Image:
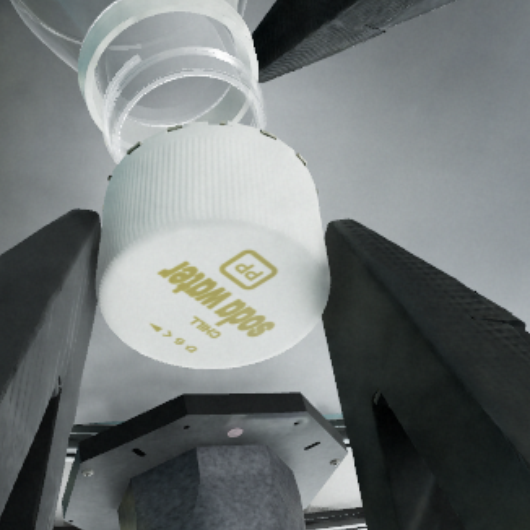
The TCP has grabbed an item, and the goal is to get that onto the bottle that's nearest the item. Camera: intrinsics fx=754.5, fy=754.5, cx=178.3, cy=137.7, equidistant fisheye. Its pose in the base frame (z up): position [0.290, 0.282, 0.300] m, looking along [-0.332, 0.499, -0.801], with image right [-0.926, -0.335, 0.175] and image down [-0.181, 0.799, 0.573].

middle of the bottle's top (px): (189, 137)
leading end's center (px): (210, 206)
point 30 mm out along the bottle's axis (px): (234, 274)
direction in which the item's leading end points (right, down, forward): [0.01, -0.60, 0.80]
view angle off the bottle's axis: 37°
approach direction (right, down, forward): [-0.17, -0.57, 0.80]
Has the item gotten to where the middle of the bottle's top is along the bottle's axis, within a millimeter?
no
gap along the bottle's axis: 14.1 mm
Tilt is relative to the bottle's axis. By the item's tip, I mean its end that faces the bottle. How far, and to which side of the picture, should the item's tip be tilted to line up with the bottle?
11° to the left
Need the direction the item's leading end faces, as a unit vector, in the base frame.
[-0.17, -0.08, -0.98]
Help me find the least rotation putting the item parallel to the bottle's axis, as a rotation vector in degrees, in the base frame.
[5, -10, 0]
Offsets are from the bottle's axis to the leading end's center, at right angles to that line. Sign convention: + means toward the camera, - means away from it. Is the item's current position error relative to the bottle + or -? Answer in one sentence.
The error is -.
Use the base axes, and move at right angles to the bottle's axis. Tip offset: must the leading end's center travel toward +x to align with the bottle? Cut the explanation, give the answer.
yes
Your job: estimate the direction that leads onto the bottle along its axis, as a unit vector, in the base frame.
[0.00, 0.00, -1.00]
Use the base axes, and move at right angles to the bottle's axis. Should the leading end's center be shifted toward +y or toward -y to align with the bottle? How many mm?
-y, 2.1 mm
